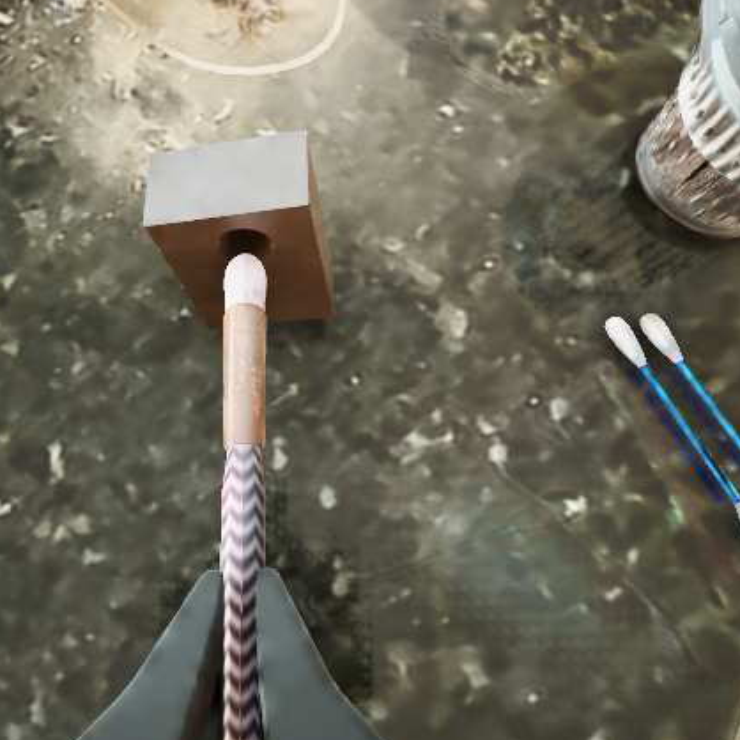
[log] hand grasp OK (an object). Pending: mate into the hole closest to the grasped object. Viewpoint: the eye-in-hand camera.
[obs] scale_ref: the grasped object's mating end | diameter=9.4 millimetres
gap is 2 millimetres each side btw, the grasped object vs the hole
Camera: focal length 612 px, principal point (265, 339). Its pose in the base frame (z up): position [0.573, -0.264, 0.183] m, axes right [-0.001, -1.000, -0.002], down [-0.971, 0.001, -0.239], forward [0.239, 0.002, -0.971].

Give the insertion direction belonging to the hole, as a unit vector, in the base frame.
[0.98, 0.00, -0.22]
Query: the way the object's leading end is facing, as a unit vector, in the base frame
[0.96, 0.01, -0.29]
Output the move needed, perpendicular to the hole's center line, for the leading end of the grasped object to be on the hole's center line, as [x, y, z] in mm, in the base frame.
[0.0, 0.3, 0.2]
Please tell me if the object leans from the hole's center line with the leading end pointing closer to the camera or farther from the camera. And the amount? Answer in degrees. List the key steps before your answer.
Leading end at (245, 257)
50 mm back along its center line: (243, 467)
If it were straight, that would be at (242, 472)
The difference has a component of 5.0 px closer to the camera
At about 1.34 px/mm, that's 5.0 / 1.34 = 3.7 mm
Its back end leans asin(3.7 / 50) = 4° that way, so its leading end points farther from the camera
Final answer: 4° farther
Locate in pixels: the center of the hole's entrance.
(244, 246)
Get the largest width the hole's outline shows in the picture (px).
58
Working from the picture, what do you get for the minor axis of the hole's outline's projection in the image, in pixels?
33
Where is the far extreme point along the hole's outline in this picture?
(244, 262)
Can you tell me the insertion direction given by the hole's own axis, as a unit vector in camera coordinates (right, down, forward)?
[0.00, -0.90, 0.45]
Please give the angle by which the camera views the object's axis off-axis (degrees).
52
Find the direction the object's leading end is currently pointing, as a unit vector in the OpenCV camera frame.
[-0.01, -0.86, 0.51]
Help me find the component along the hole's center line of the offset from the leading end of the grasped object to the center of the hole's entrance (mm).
2.9
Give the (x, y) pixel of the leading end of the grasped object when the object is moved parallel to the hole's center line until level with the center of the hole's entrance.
(245, 246)
